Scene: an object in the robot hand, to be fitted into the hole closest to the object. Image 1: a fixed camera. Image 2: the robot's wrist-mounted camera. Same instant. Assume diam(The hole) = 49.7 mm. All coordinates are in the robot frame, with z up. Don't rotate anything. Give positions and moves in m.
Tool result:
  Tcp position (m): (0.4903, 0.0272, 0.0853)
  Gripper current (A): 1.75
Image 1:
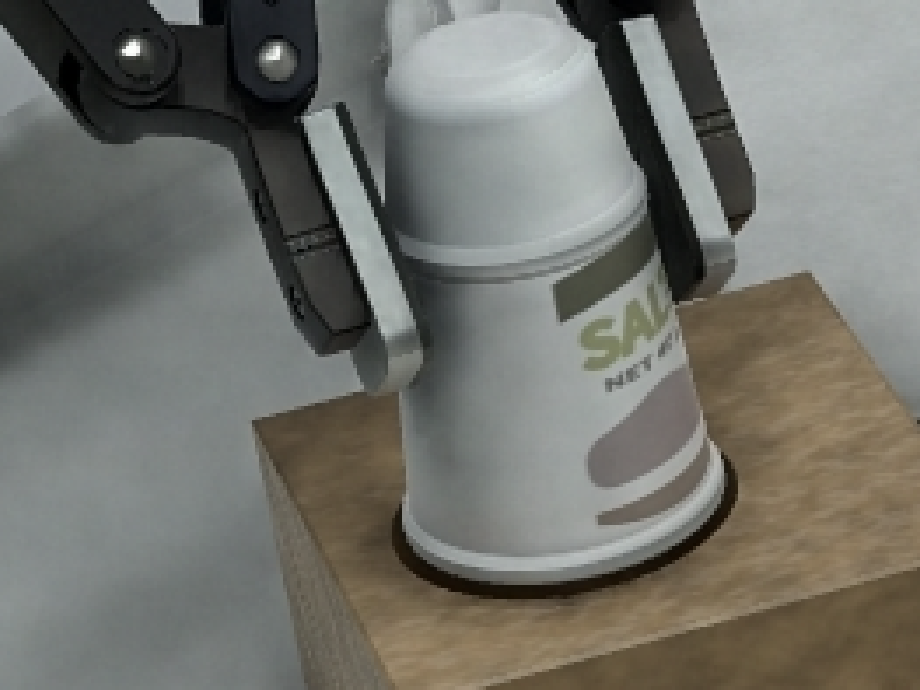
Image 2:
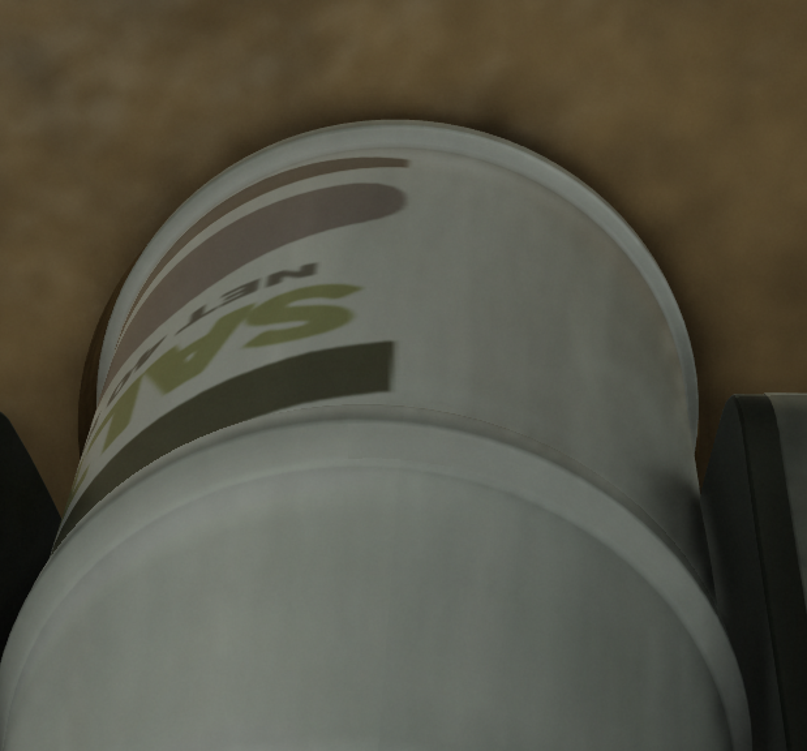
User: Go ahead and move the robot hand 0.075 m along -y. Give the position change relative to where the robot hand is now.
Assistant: (0.0000, -0.0750, 0.0000)
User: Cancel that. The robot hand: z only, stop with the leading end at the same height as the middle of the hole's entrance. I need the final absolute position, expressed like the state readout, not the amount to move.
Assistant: (0.4903, 0.0272, 0.0822)
